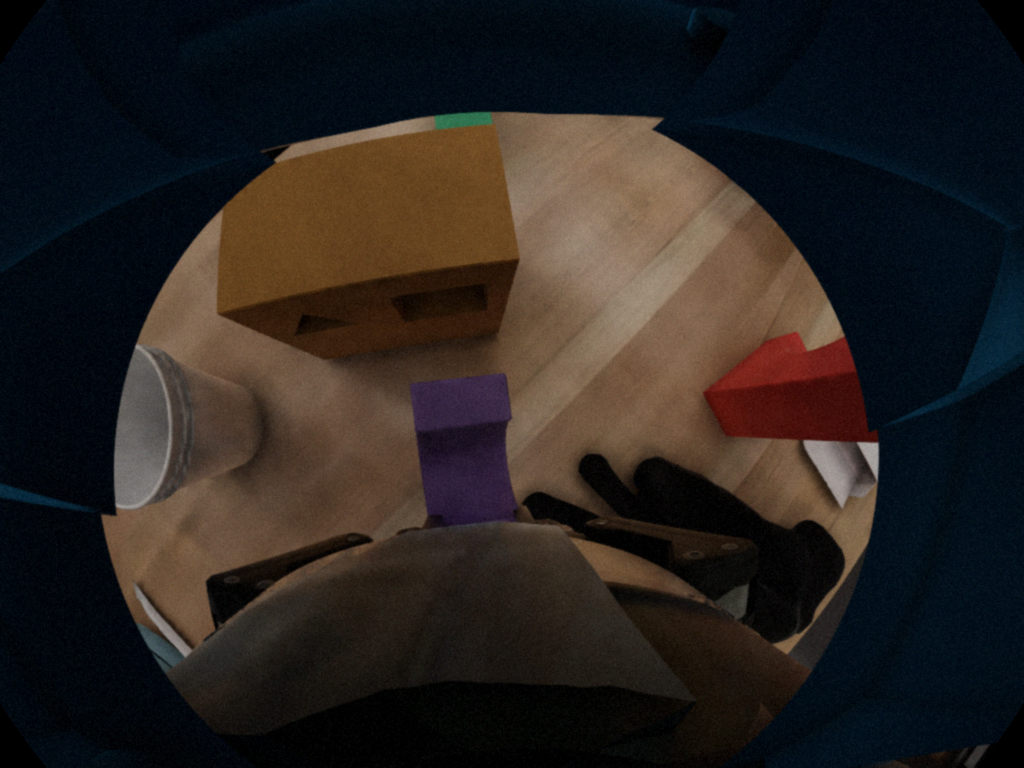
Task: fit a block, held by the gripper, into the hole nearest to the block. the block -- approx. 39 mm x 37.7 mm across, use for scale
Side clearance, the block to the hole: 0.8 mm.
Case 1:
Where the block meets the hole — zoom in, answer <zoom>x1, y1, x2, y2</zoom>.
<zoom>270, 150, 690, 570</zoom>
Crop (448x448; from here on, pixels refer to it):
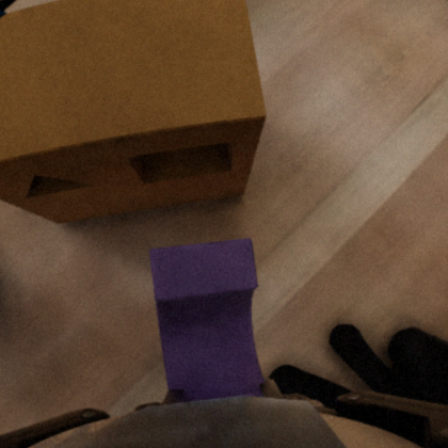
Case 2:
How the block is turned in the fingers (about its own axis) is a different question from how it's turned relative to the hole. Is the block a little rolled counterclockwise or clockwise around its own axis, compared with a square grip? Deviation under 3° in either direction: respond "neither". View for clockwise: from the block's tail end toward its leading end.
Clockwise
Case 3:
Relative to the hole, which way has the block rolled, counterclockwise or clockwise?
Clockwise
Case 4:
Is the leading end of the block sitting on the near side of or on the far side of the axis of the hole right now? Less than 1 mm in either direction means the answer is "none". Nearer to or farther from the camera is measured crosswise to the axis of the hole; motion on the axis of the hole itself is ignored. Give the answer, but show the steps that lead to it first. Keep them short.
Leading end at [196, 248], hole at [184, 164]
Gap along the axis ≈ 33.4 mm
Pushed straight in, it lands at [185, 168]
Its miss has a component of 4.0 px to the far side
Scale that way ≈ 0.68 px/mm
Offset = 4.0 / 0.68 = 5.9 mm
So: Far side
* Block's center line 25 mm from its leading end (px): [204, 310]
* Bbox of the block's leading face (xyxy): [148, 237, 252, 258]
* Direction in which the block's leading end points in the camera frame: [-0.13, -0.99, 0.08]
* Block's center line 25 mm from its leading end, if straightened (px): [205, 310]
